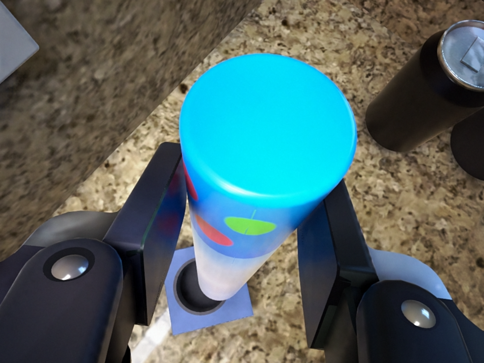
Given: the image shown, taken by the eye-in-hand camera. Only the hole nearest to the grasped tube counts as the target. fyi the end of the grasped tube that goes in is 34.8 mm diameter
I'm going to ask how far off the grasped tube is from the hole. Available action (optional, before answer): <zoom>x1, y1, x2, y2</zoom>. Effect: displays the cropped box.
<zoom>140, 200, 280, 340</zoom>
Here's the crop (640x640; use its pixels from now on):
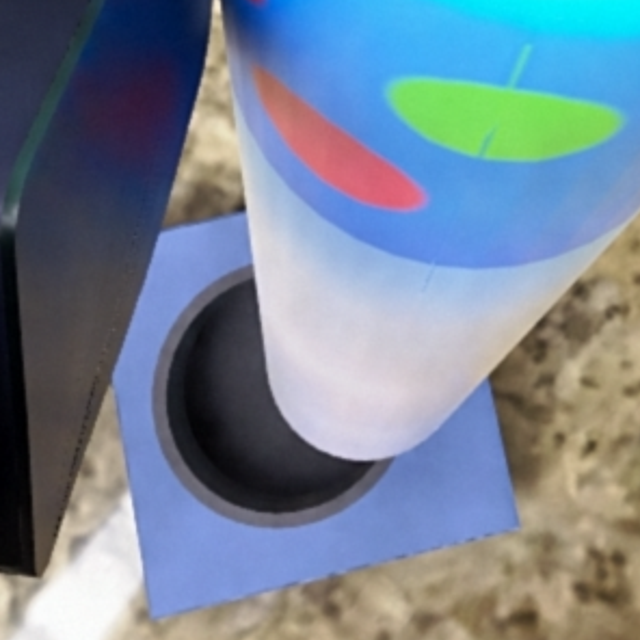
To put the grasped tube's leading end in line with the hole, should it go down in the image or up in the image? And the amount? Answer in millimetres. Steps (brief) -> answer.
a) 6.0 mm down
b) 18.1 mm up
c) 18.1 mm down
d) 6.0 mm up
Leading end at [367, 355], hole at [283, 390]
Gap along the axis ≈ 5.6 mm
Pushed straight in, it lands at [367, 354]
Its miss has a component of 35.8 px up in the image
Scale that way ≈ 5.92 px/mm
Offset = 35.8 / 5.92 = 6.0 mm
So: a
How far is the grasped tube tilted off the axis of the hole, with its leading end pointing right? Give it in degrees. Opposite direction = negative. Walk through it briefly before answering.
Leading end at [367, 355]
50 mm back along its center line: [376, 309]
If it were straight, that would be at [362, 368]
The difference has a component of 13.4 px right
At about 7.05 px/mm, that's 13.4 / 7.05 = 1.9 mm
Its back end leans asin(1.9 / 50) = 2° that way, so its leading end points left
So: -2
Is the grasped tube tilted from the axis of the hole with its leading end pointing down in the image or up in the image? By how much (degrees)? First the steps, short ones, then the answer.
Leading end at [367, 355]
50 mm back along its center line: [376, 309]
If it were straight, that would be at [362, 368]
The difference has a component of 59.1 px up in the image
At about 7.31 px/mm, that's 59.1 / 7.31 = 8.1 mm
Its back end leans asin(8.1 / 50) = 9° that way, so its leading end points down in the image
So: down, 9°
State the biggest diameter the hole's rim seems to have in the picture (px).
244 px
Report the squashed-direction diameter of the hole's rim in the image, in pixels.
230 px
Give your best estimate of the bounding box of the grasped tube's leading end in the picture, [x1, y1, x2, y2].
[267, 256, 465, 460]
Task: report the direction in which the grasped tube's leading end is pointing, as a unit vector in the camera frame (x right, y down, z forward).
[-0.09, 0.40, 0.91]
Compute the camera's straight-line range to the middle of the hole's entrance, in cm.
27.9 cm
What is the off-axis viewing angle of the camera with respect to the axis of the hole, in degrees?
5°
